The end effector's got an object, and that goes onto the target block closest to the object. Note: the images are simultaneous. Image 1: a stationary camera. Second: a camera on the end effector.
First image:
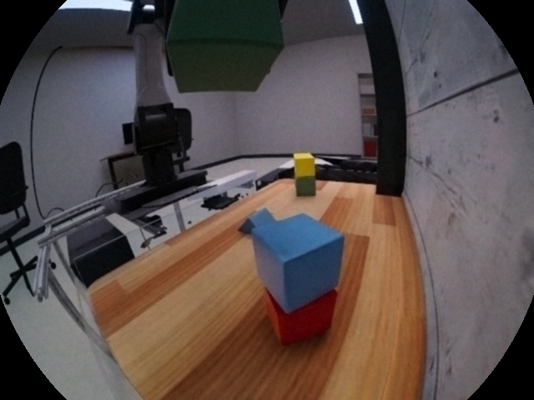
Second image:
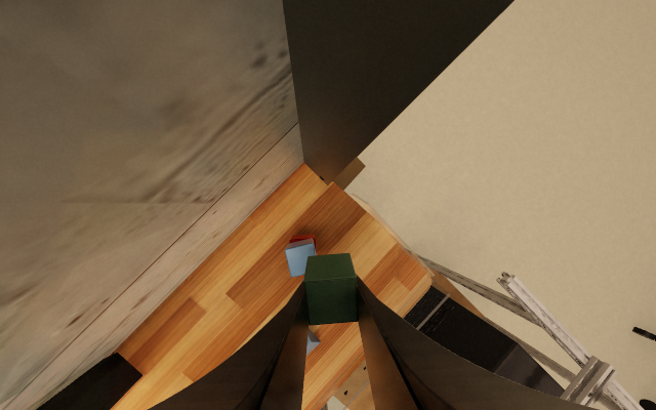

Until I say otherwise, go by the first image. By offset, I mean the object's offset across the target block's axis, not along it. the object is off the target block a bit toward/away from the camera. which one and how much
toward, 12.6 mm
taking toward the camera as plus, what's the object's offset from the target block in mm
+12.6 mm
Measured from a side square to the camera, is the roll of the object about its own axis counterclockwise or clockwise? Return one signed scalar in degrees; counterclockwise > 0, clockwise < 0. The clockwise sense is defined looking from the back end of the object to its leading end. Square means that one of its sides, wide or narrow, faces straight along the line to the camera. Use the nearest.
5
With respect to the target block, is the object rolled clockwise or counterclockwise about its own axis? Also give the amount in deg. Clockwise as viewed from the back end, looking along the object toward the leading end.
8° clockwise
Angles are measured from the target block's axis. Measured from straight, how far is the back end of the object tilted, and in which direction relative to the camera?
13°, away from the camera
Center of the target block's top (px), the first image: (295, 231)
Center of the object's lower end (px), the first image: (221, 72)
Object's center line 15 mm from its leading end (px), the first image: (222, 36)
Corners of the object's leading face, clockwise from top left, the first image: (164, 44), (286, 47), (257, 93), (177, 94)
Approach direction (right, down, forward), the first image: [0.09, 0.94, 0.33]
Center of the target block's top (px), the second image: (301, 260)
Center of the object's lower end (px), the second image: (330, 272)
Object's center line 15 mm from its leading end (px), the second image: (331, 286)
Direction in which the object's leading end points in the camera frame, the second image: [-0.02, -0.22, 0.98]
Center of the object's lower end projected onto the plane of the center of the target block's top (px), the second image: (323, 251)
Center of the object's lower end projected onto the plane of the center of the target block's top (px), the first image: (245, 253)
